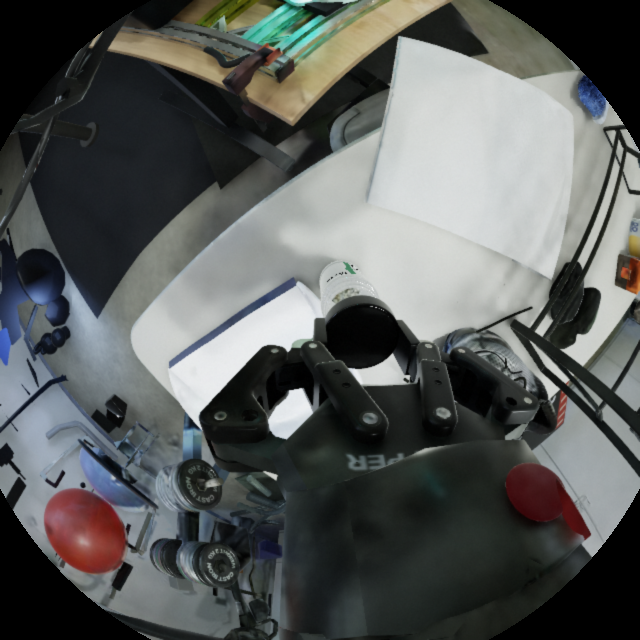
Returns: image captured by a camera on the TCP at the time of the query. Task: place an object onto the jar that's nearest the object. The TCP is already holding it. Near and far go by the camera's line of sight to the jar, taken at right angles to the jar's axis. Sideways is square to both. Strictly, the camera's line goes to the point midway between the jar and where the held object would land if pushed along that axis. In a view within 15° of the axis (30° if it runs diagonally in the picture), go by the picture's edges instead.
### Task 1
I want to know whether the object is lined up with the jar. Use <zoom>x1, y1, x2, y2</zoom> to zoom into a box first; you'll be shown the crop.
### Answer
<zoom>290, 260, 430, 400</zoom>
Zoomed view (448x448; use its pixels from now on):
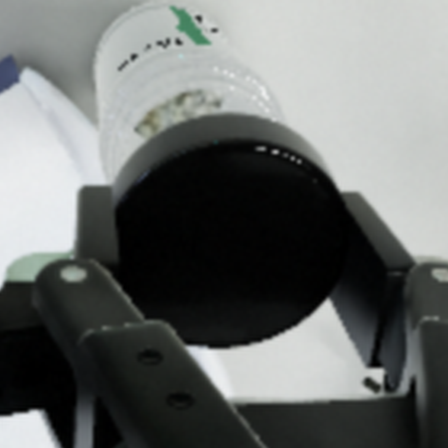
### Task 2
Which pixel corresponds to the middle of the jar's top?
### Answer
(202, 167)
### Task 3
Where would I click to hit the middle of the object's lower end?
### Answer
(222, 220)
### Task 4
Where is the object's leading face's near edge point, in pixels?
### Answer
(182, 120)
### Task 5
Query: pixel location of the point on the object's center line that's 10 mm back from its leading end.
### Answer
(228, 246)
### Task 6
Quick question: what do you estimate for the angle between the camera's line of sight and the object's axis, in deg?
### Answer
32
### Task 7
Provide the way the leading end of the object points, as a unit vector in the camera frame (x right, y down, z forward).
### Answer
[0.02, -0.49, 0.87]
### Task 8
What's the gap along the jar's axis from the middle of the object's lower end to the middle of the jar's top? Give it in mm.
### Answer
20.9 mm
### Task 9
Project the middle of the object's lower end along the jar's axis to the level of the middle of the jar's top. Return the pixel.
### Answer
(208, 184)
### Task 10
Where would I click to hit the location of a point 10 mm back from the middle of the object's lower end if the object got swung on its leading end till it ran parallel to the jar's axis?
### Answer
(230, 241)
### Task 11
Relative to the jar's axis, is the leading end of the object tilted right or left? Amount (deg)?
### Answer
4° right
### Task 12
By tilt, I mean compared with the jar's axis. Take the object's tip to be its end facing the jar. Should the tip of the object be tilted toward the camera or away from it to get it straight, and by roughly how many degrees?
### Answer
Away from the camera, 6°
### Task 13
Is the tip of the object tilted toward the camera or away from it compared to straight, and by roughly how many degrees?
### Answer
Toward the camera, 6°
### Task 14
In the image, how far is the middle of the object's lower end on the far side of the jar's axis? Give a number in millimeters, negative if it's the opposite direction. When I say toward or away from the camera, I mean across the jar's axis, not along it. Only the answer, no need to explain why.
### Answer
4.5
